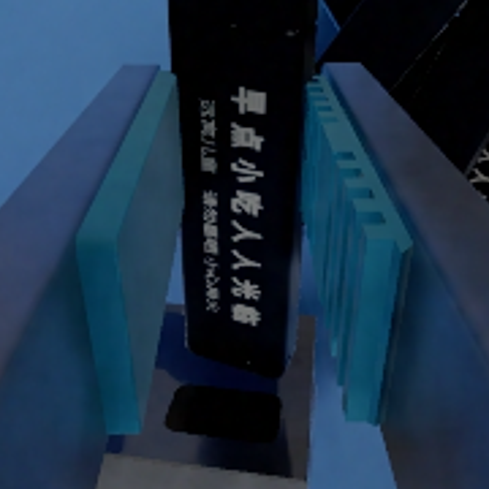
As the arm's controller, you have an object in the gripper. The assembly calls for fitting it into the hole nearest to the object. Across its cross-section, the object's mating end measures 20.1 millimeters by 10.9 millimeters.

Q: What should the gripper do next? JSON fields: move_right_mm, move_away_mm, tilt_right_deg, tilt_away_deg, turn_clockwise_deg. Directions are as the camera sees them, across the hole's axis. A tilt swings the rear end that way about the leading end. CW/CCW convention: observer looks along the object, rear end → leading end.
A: {"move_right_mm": -3.5, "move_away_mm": -6.3, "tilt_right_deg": -1, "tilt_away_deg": 6, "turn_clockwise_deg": -13}
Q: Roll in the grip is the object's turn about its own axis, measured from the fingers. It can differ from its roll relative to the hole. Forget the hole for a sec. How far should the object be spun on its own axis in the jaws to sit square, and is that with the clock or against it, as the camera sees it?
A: 22.6 degrees against the clock
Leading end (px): (240, 348)
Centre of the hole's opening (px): (223, 411)
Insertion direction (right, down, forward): [0.01, 0.94, 0.35]
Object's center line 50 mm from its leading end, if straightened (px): (236, 93)
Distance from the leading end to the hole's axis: 7.3 mm
